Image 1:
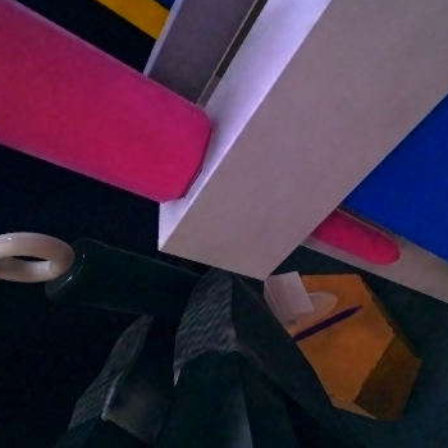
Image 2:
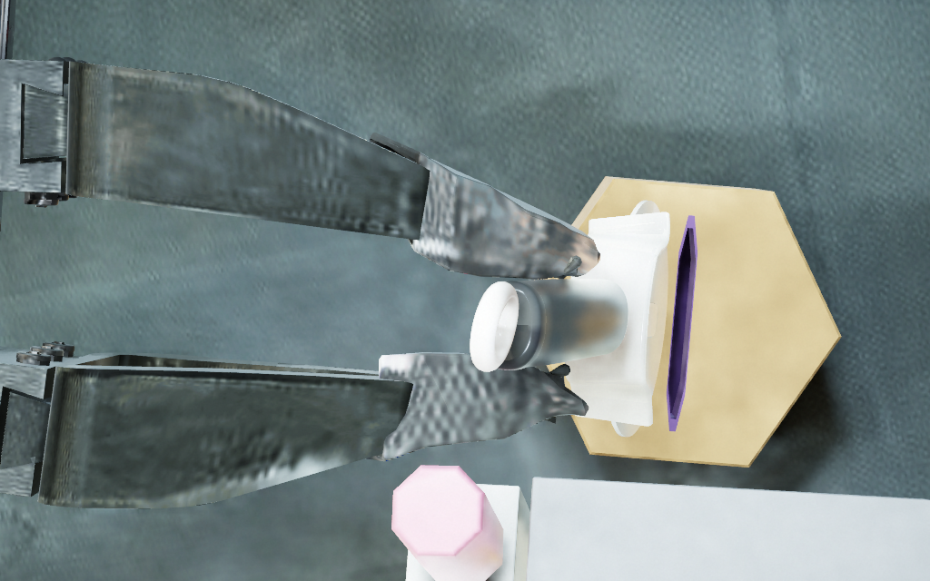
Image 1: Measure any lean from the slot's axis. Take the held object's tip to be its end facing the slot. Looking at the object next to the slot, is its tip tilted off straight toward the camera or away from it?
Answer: Its tip is tilted off away from the camera.
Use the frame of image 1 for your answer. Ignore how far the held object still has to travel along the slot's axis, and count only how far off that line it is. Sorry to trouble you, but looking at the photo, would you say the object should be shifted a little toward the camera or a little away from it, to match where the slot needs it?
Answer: away
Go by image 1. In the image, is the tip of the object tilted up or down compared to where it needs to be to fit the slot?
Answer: up
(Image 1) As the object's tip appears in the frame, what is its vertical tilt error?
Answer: Tip tilted up
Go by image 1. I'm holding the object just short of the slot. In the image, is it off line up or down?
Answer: down
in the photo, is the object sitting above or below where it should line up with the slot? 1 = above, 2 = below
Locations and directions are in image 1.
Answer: 2
